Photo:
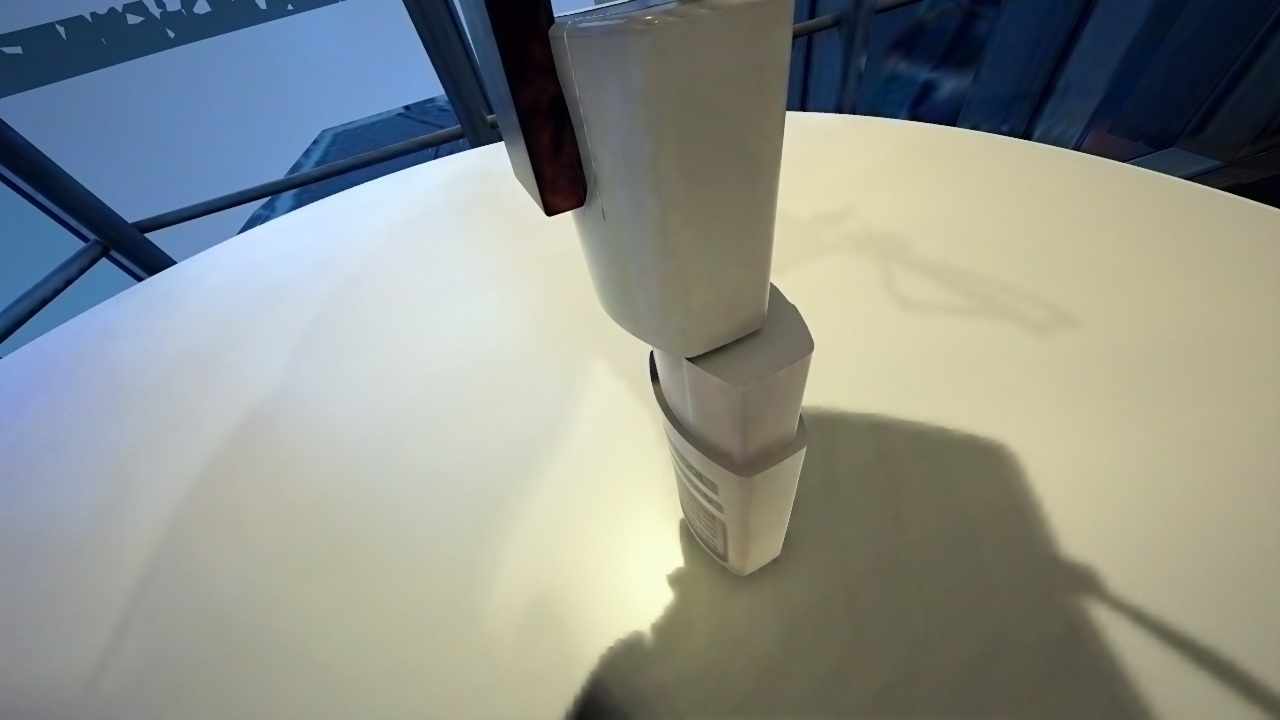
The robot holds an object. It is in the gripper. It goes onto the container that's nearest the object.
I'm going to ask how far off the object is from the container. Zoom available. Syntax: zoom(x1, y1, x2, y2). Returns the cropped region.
zoom(520, 10, 1080, 570)
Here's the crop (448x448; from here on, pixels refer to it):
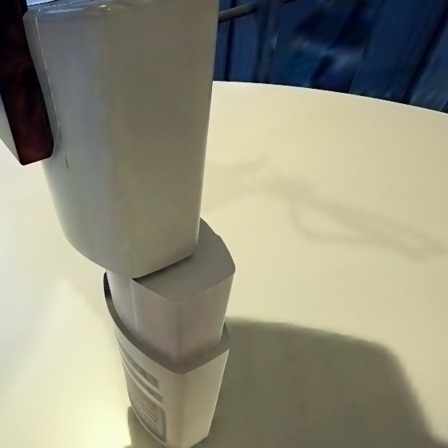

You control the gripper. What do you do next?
Tilt the object's rear end 4° nearer to the camera, pivoting on its lower end. Shift the object 9.0 mm to the right and 6.7 mm nearer to the camera. Then guide it straight on.

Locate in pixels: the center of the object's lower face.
(118, 218)

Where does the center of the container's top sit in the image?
(156, 236)

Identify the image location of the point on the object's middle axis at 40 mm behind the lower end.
(94, 26)

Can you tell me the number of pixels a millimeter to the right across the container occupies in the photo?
4.1

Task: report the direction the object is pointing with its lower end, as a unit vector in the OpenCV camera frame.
[0.15, 0.72, 0.68]

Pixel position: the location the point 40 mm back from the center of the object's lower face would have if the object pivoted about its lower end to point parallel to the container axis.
(89, 30)

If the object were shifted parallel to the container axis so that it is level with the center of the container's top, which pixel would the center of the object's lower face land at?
(119, 224)

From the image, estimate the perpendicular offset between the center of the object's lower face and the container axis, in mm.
11.2 mm
